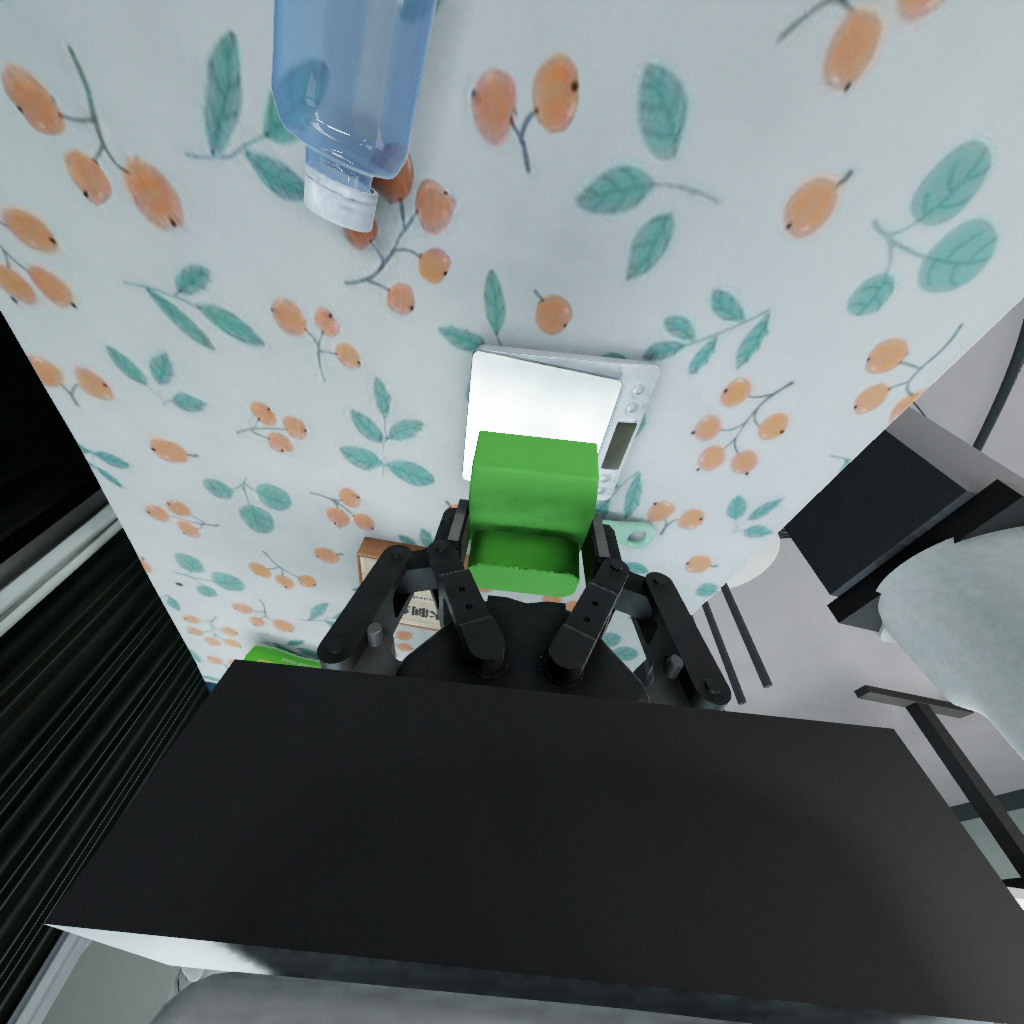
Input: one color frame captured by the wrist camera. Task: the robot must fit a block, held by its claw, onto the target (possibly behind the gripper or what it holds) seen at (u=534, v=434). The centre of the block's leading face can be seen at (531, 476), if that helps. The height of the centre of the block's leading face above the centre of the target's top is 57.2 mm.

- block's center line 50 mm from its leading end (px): (526, 549)
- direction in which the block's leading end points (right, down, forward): [0.09, -0.79, 0.60]
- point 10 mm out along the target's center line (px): (534, 442)
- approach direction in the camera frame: [0.06, -0.65, 0.76]
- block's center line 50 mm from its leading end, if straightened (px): (529, 536)
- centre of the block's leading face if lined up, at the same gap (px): (532, 483)
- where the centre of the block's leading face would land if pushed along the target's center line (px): (533, 428)
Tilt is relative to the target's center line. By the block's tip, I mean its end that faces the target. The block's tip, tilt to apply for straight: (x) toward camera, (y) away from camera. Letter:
y
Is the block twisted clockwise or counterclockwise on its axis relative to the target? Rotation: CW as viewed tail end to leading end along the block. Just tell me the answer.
counterclockwise
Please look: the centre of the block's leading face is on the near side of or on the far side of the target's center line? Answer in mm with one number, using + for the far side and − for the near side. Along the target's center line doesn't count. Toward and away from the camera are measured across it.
-4.7
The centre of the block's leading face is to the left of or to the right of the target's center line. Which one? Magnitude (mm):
left, 0.6 mm
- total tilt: 12 degrees
